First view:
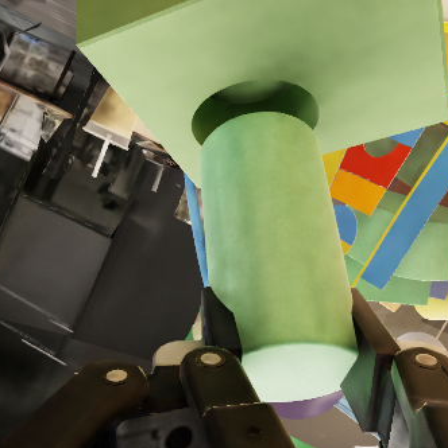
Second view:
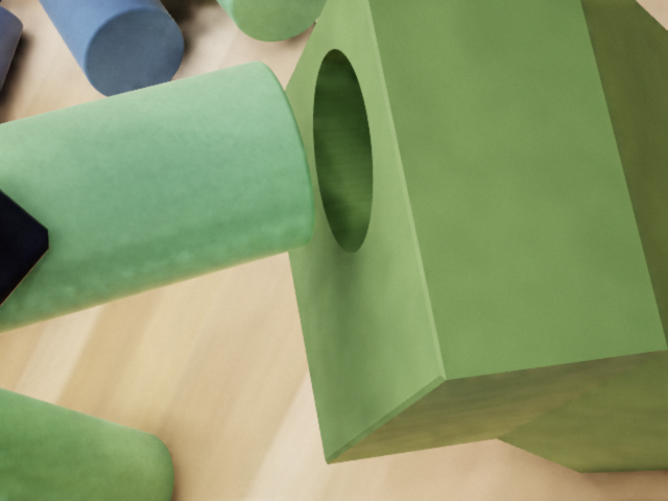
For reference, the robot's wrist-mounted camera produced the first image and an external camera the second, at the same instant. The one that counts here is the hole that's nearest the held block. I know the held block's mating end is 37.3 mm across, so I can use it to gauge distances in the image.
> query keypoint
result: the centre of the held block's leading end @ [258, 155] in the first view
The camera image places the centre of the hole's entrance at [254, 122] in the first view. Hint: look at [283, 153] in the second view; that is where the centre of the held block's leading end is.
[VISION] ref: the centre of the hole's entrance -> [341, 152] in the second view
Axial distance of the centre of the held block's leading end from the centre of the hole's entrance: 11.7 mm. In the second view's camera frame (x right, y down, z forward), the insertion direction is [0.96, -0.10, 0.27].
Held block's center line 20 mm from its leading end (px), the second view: [184, 179]
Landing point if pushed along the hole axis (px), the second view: [340, 148]
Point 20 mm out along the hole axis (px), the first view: [260, 177]
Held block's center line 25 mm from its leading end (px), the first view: [266, 220]
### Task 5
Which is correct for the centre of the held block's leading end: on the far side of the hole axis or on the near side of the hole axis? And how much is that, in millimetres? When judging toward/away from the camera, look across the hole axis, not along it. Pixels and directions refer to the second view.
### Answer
0.1 mm to the far side
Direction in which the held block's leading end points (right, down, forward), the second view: [0.93, -0.26, 0.26]
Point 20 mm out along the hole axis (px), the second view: [241, 160]
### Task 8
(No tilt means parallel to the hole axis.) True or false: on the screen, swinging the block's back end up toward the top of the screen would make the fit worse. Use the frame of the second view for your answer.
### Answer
False
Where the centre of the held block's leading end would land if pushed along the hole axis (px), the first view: [255, 124]
